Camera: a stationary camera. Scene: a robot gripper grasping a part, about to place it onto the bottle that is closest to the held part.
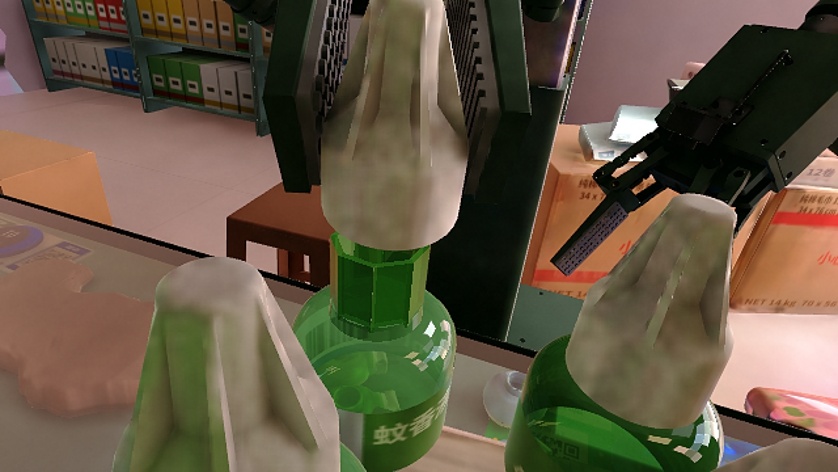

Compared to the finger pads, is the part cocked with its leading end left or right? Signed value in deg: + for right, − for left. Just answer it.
-1

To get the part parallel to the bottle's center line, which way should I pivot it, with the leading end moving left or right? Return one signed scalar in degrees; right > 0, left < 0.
1

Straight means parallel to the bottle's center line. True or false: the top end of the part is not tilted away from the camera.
True

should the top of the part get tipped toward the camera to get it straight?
no

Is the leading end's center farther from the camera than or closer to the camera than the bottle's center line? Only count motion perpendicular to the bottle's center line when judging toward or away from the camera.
Closer
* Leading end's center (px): (390, 203)
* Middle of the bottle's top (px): (380, 240)
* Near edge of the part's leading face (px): (388, 251)
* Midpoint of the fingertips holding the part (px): (396, 143)
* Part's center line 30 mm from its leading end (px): (403, 54)
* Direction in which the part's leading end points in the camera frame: [-0.11, 0.73, 0.68]
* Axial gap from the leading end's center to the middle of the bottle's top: 10 mm
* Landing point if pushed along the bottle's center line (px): (387, 248)
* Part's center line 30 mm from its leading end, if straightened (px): (401, 42)
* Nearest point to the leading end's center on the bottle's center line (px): (382, 197)
